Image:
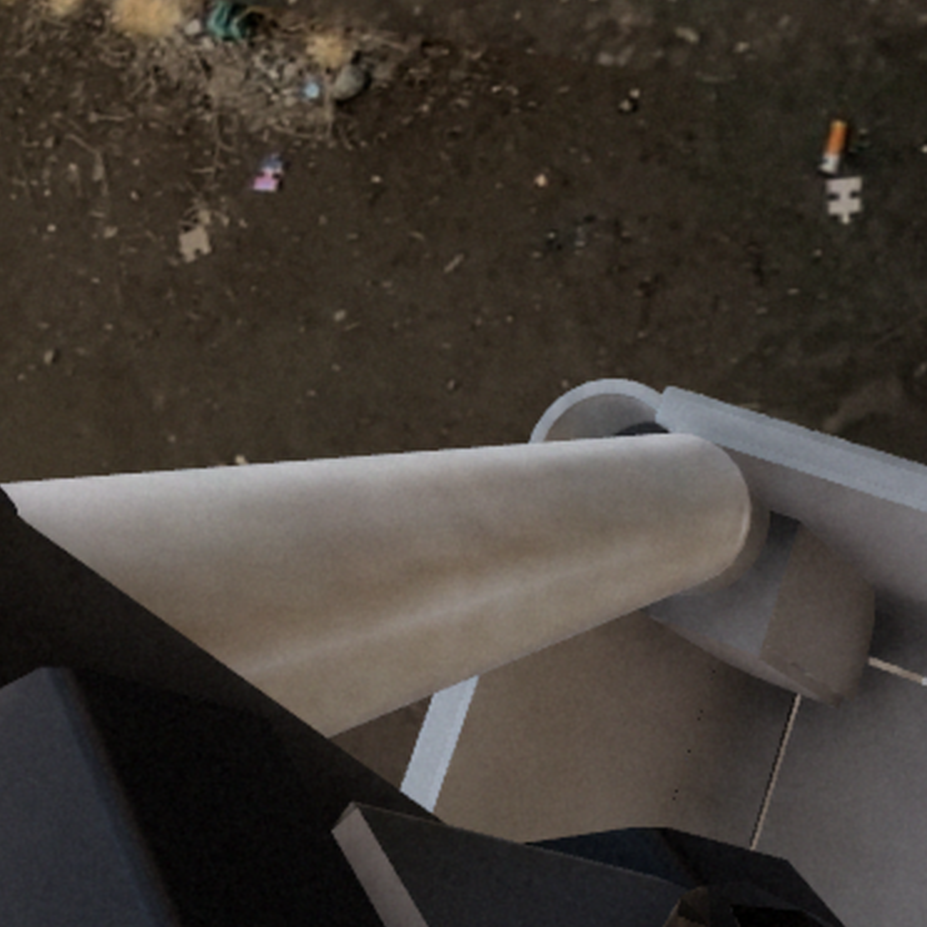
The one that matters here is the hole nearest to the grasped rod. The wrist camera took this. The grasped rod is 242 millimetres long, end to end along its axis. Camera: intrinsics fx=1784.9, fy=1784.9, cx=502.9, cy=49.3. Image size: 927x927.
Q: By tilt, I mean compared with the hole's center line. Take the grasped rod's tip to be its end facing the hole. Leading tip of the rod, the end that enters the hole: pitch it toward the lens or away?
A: Toward the lens

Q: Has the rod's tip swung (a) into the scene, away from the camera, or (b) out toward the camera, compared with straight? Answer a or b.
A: a

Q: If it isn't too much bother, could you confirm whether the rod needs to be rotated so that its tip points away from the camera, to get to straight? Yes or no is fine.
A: No

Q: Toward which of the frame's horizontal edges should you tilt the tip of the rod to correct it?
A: Toward the bottom edge

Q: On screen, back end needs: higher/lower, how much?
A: Higher, 9.2°

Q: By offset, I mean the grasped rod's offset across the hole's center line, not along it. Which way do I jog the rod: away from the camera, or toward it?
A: away

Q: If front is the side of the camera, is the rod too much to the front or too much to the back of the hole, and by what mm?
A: Too much to the front, 9.6 mm.

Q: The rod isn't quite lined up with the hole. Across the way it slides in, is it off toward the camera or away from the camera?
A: toward
